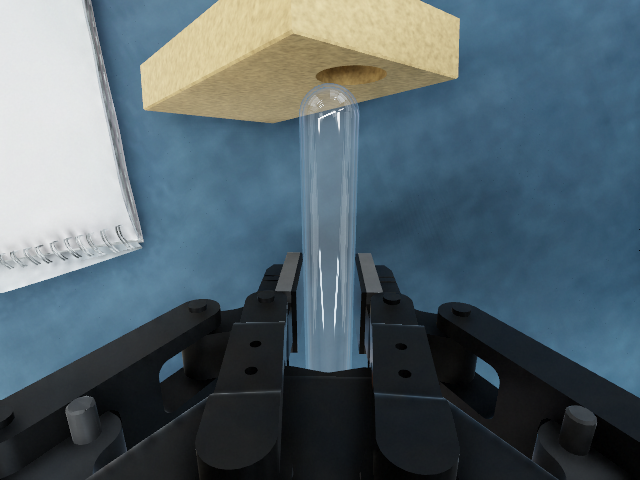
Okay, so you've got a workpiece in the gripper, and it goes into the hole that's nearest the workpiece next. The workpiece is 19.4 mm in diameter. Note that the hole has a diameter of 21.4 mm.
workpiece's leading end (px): (329, 83)
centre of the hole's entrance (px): (351, 76)
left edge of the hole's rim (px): (315, 77)
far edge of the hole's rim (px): (350, 84)
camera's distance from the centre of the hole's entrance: 13.1 cm
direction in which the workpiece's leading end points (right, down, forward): [-0.01, -0.92, -0.40]
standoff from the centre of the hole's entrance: 0.9 mm
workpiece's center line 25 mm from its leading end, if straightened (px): (330, 164)
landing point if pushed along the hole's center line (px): (329, 80)
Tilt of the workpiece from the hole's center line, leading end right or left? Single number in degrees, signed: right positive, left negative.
1
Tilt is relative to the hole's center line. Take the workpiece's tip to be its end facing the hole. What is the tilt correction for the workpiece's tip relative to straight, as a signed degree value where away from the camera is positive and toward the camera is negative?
+16°
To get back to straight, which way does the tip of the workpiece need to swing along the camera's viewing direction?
Away from the camera
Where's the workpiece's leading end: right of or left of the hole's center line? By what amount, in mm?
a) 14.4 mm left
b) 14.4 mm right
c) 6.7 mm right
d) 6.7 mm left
d
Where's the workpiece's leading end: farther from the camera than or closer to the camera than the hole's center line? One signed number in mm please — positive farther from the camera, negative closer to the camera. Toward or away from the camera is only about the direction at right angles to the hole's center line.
3.8
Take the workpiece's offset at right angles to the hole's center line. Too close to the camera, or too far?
Too far.
